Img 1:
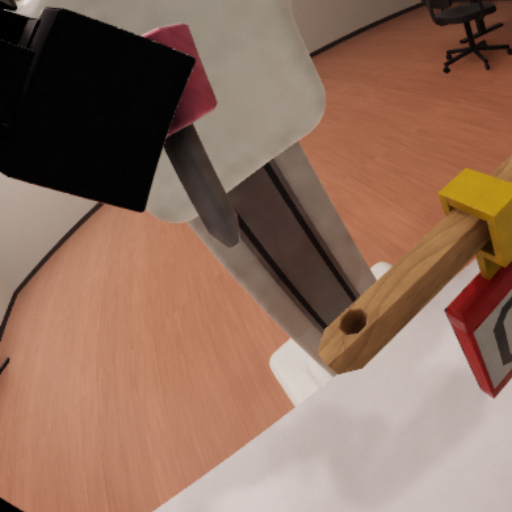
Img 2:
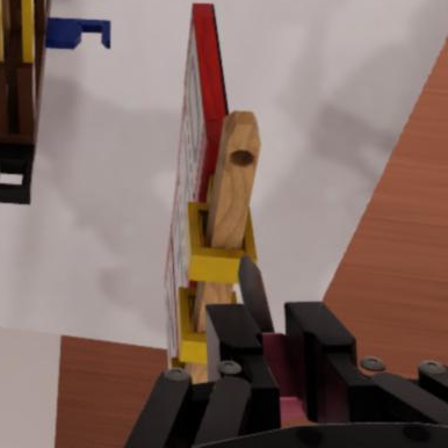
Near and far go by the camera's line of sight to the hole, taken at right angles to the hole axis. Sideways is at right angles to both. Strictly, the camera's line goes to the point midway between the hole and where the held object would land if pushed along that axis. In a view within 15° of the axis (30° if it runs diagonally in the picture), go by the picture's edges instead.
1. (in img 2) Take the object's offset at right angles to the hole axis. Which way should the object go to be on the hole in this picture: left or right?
right
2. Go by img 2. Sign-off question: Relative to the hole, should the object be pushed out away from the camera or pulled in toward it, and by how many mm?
Out away from the camera, 9.1 mm
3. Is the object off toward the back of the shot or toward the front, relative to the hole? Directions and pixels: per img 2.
Toward the front
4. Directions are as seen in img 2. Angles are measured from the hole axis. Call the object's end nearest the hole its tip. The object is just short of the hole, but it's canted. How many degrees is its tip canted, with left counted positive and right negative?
+5°
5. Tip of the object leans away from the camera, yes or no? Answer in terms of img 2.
No
